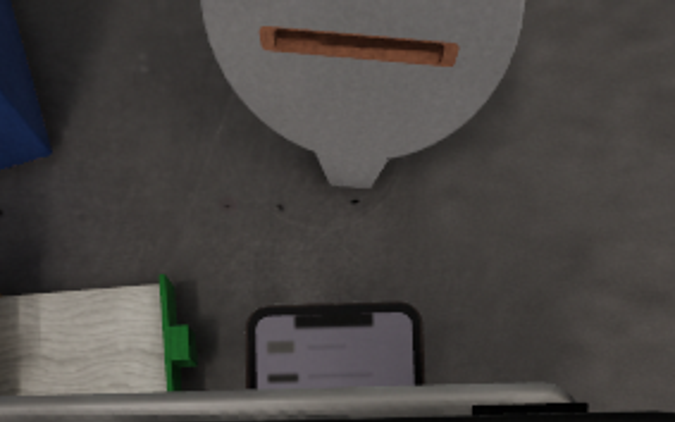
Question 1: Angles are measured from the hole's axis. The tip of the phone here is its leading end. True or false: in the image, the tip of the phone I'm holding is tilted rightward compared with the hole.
False
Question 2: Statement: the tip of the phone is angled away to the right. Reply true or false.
false
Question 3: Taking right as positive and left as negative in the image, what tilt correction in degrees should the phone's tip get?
7°
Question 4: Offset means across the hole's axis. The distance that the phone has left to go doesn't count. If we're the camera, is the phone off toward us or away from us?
toward us
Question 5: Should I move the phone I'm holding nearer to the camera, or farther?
I should move it farther.
